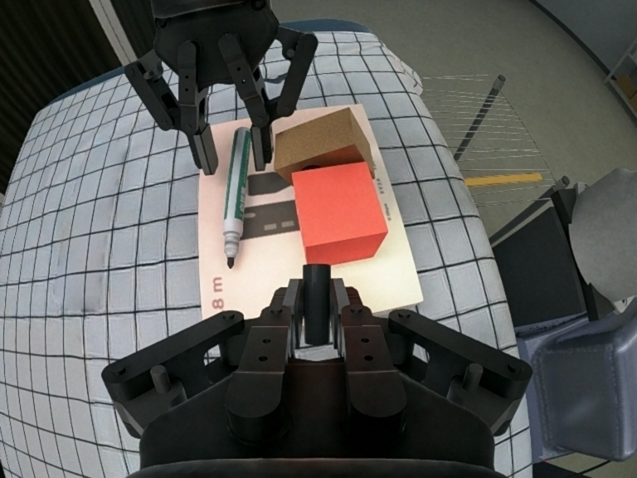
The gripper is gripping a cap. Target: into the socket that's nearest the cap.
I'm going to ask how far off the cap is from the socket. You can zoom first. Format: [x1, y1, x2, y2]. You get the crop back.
[150, 90, 470, 410]
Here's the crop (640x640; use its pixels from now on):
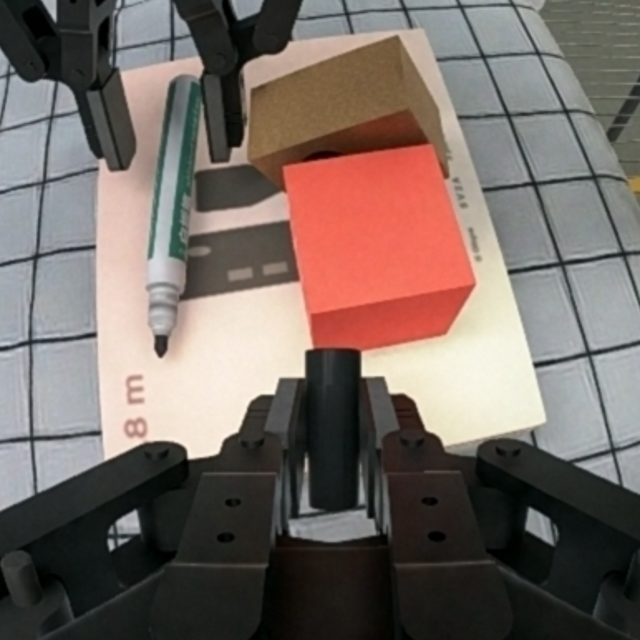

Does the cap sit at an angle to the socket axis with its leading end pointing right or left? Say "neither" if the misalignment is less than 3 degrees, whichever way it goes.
neither

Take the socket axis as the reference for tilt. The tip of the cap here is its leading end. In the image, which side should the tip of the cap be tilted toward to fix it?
Left

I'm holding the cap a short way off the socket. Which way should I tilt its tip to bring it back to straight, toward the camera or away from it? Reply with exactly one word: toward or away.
away

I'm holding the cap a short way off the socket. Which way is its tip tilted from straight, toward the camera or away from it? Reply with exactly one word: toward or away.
toward

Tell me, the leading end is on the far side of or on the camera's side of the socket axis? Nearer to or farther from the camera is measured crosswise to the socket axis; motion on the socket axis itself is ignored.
Camera's side
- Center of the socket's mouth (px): [326, 165]
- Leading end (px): [333, 350]
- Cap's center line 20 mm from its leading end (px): [333, 423]
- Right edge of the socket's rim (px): [351, 164]
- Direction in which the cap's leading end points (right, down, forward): [-0.01, -0.98, 0.21]
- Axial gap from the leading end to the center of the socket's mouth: 67.9 mm
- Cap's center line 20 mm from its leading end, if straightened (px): [335, 422]
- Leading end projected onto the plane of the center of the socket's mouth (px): [325, 148]
